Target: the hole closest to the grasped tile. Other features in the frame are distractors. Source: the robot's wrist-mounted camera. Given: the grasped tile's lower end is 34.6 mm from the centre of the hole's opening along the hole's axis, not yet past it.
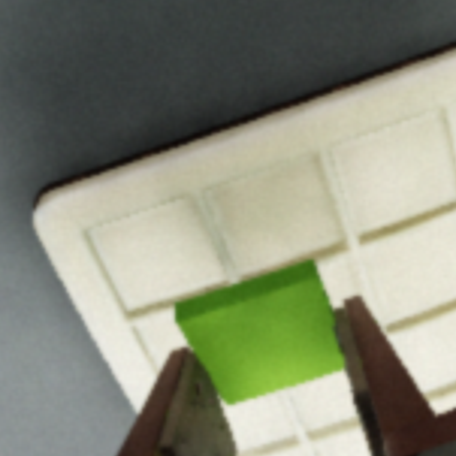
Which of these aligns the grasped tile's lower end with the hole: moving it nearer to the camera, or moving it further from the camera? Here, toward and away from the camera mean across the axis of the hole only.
nearer

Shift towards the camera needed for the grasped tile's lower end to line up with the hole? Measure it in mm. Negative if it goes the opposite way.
+3

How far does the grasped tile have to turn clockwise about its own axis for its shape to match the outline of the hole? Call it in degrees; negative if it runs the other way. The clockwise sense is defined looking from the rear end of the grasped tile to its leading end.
+1

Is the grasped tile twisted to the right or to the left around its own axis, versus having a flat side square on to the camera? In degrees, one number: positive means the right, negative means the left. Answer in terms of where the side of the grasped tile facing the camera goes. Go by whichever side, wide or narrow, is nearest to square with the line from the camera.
-11

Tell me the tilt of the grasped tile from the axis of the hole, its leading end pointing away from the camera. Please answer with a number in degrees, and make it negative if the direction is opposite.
-8

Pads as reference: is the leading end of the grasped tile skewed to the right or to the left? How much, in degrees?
Can't tell exactly from this view: probably between 7 deg left and 22 deg right. A closer look or another angle would help.

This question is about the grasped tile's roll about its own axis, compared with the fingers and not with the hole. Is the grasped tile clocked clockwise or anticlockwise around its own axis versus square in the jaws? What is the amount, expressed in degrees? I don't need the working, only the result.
2 deg anticlockwise

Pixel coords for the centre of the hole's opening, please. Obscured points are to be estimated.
(278, 221)

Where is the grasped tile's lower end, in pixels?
(265, 329)

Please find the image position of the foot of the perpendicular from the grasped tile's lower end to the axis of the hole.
(298, 311)

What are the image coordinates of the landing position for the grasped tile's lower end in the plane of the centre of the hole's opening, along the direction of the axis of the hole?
(251, 236)

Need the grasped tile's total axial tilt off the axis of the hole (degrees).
8
